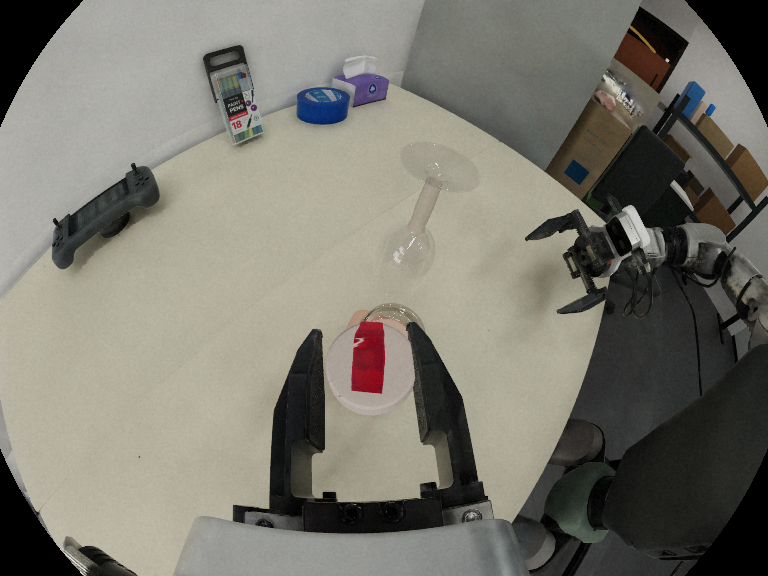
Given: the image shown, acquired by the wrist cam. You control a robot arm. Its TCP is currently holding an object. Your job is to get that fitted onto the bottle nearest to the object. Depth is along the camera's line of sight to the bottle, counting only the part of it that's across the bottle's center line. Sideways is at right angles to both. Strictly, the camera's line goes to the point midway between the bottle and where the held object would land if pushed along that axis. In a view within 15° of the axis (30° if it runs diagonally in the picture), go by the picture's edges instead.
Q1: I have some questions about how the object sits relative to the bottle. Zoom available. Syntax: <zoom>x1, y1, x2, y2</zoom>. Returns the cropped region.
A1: <zoom>230, 280, 500, 550</zoom>
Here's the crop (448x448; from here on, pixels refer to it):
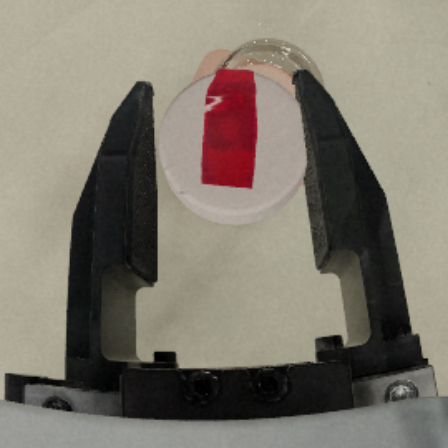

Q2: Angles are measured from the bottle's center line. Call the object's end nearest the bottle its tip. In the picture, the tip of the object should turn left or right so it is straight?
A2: left

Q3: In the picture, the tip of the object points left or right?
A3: right

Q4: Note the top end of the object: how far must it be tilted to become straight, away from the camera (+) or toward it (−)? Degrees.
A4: 5°

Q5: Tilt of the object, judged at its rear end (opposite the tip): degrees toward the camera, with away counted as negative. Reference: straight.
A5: 5°

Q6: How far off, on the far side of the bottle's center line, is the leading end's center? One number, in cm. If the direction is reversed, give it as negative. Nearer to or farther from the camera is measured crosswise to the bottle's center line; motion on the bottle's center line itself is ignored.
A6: -2.8

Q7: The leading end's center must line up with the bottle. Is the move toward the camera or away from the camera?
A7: Away

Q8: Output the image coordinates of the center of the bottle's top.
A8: (273, 86)

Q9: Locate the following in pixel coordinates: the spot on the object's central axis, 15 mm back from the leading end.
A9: (233, 137)

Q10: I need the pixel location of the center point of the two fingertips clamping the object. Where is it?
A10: (231, 79)

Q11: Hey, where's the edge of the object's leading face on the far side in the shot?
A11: (269, 92)

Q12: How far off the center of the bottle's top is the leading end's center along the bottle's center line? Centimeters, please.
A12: 1.0 cm

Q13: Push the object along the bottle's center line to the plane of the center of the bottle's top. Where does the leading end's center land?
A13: (230, 160)

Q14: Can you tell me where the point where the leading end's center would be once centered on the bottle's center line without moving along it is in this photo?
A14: (280, 73)

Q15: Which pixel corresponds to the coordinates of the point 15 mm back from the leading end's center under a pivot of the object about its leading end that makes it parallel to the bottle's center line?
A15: (244, 137)
